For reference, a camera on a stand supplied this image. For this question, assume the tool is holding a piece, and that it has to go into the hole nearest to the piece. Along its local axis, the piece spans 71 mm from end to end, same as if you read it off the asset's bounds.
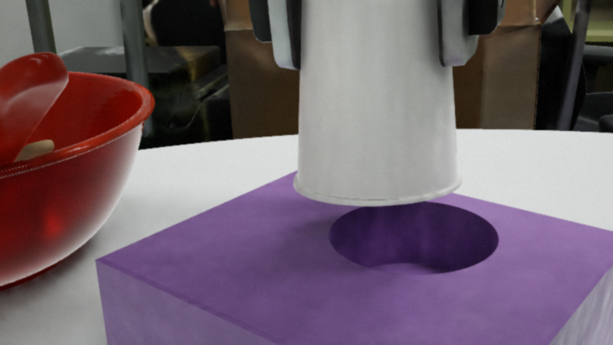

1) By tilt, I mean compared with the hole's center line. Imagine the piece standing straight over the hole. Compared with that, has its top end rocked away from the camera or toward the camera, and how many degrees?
Away from the camera, 6 degrees.
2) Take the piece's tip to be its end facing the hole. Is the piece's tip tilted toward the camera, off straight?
Yes.
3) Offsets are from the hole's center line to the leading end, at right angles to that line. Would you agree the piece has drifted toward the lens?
Yes
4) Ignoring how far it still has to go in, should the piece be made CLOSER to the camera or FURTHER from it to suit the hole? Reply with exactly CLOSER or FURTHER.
FURTHER
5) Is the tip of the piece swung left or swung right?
It's swung right.
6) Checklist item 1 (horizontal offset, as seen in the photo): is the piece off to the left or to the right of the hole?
Left
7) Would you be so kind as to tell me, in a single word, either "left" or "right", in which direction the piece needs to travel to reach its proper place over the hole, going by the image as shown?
right
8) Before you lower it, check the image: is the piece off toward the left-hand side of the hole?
Yes
